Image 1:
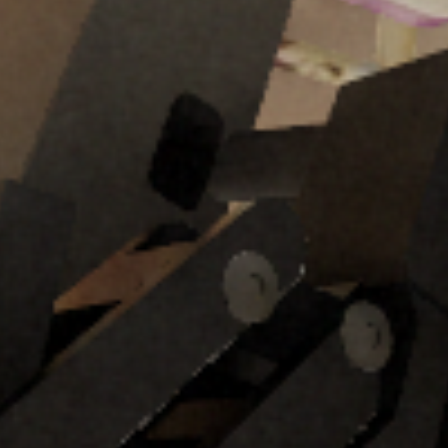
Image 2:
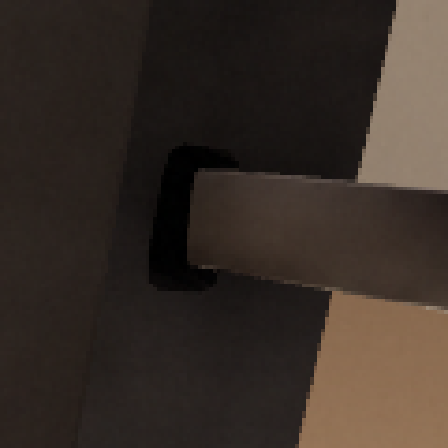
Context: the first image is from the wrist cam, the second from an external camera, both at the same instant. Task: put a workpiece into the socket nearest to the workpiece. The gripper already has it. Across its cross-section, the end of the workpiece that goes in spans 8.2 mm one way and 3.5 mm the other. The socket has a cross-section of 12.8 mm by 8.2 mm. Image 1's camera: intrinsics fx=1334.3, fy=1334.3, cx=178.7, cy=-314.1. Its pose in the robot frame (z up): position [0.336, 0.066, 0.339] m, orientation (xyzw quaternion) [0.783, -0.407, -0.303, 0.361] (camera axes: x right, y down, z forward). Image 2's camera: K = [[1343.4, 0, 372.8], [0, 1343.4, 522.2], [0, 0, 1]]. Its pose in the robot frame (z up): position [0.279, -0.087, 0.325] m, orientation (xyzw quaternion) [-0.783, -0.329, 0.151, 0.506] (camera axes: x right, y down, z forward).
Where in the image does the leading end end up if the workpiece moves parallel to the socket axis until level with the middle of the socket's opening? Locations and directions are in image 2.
[169, 204]
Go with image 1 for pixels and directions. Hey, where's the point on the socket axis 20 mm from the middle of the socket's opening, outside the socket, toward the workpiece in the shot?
[293, 128]
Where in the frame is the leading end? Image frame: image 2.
[200, 217]
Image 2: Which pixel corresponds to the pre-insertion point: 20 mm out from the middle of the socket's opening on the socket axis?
[341, 283]
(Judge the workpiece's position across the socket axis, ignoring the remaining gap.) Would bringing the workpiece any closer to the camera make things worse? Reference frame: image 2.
Yes
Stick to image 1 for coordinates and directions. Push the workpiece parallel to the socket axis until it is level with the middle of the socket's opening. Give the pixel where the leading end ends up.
[202, 170]
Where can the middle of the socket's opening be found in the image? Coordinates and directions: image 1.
[187, 150]
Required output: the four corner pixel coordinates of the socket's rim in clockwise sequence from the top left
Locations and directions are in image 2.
[168, 140], [244, 152], [216, 293], [142, 289]
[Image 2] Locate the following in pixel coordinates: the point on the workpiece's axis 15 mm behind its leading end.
[331, 235]
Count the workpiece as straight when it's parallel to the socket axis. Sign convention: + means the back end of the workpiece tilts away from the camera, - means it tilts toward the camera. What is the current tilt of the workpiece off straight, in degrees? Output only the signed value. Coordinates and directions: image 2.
+3
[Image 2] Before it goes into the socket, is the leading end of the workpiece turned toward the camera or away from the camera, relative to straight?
toward
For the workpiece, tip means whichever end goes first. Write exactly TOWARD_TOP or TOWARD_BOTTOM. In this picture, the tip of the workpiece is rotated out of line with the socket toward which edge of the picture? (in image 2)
TOWARD_BOTTOM
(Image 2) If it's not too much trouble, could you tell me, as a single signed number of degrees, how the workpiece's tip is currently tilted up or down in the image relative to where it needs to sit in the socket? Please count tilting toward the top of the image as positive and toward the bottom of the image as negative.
-10°
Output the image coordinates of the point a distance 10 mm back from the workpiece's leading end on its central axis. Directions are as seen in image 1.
[268, 165]
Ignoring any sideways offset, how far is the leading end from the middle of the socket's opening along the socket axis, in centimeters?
0.5 cm
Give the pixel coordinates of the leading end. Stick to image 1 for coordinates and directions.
[225, 166]
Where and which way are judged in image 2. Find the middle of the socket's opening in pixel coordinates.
[193, 220]
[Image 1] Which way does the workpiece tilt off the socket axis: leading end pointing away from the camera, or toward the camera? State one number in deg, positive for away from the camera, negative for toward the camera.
9
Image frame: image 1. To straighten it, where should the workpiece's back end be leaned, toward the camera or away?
It should be leaned away from the camera.
